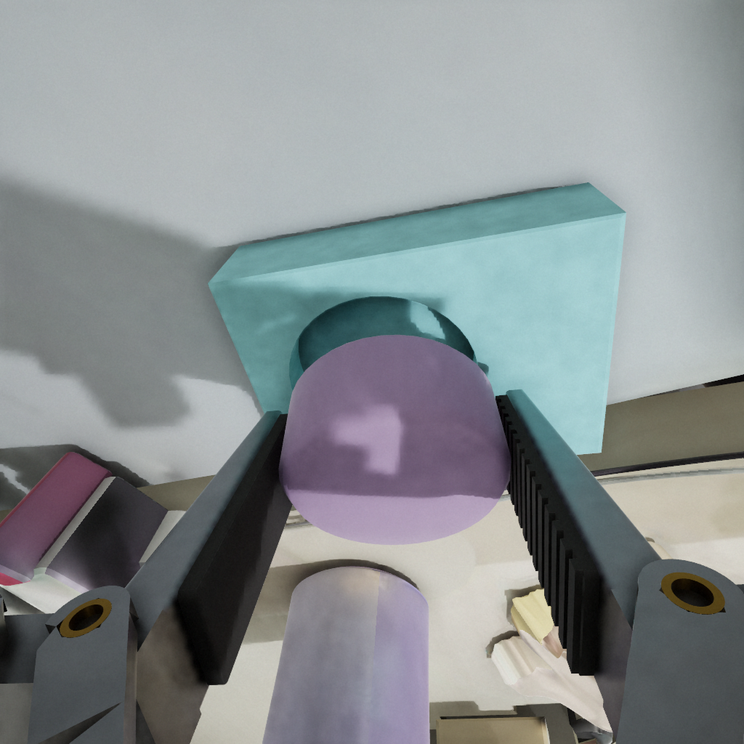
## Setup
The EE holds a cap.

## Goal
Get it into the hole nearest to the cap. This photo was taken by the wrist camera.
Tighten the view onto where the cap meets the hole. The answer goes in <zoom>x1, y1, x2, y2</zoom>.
<zoom>180, 150, 570, 540</zoom>
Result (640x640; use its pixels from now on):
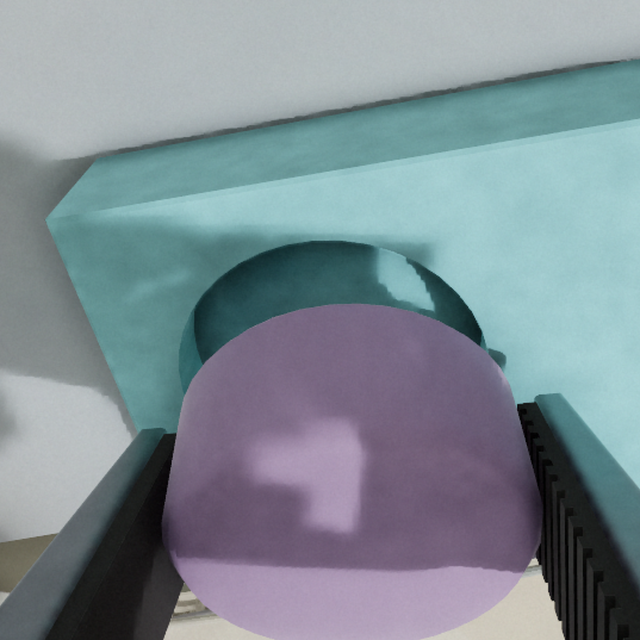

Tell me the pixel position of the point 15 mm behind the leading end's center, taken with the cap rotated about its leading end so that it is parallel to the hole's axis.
(343, 491)

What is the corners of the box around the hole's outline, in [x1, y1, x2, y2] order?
[180, 240, 488, 492]

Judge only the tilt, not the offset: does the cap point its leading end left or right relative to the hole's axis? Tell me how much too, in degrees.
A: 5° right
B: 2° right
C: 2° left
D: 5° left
D

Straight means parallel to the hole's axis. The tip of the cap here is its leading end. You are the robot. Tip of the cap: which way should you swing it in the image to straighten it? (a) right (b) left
a

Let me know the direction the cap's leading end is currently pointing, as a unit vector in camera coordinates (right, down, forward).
[0.00, -0.68, 0.73]

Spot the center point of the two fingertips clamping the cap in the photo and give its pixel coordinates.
(352, 458)

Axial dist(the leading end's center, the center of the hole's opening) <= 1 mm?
no

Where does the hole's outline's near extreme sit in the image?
(341, 240)

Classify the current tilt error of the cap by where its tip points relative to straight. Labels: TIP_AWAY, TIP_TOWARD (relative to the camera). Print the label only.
TIP_TOWARD

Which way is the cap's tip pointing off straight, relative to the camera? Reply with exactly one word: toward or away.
toward

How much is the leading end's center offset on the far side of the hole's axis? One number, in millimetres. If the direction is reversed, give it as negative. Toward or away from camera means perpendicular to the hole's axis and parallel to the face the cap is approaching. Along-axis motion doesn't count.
0

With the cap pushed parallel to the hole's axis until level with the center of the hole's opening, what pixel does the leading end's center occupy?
(349, 382)

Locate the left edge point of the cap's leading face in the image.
(182, 425)

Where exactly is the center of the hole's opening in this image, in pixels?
(332, 381)

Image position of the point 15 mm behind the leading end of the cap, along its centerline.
(350, 499)

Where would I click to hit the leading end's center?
(346, 428)

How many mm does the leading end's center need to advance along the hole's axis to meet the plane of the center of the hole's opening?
13 mm

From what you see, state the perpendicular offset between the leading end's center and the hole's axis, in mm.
3
